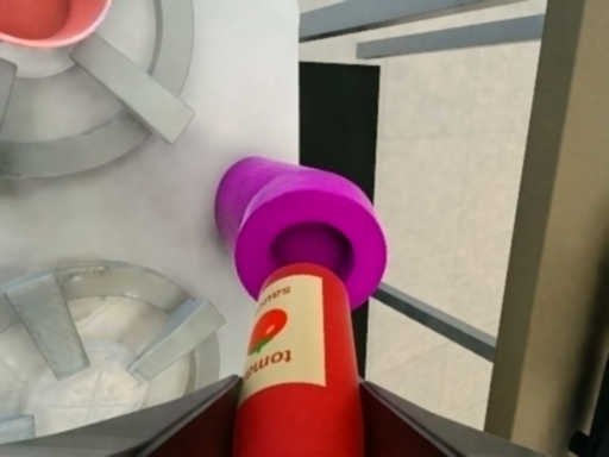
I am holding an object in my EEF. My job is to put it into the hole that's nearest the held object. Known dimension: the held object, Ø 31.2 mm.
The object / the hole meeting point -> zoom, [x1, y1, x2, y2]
[130, 117, 470, 457]
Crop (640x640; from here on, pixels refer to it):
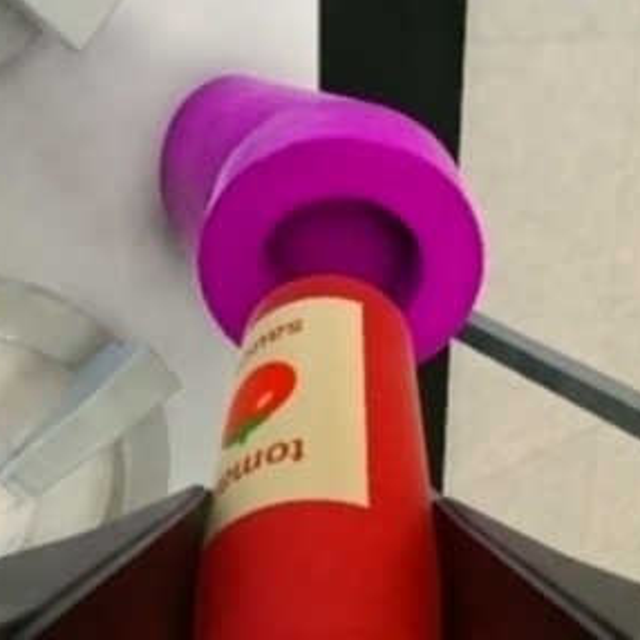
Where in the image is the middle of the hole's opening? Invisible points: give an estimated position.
(340, 270)
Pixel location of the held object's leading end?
(327, 344)
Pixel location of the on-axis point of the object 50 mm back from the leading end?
(319, 566)
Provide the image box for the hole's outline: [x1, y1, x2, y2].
[258, 196, 423, 339]
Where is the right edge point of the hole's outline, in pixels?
(423, 270)
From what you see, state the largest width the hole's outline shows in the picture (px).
166 px
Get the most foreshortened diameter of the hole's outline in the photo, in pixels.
143 px
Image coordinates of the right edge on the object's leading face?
(410, 344)
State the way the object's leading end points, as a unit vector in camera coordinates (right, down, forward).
[0.02, -0.43, 0.90]
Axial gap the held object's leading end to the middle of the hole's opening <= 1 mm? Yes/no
no
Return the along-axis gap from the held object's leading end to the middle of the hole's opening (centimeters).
3.00 cm
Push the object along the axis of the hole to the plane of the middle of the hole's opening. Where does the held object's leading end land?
(327, 264)
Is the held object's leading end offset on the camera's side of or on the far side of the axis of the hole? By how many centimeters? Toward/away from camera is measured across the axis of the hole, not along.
camera's side, 0.17 cm
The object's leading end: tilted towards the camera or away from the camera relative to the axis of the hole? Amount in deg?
away, 1°
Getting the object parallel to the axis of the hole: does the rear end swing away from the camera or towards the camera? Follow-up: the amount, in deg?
away, 1°
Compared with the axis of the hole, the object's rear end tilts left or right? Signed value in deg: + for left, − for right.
1
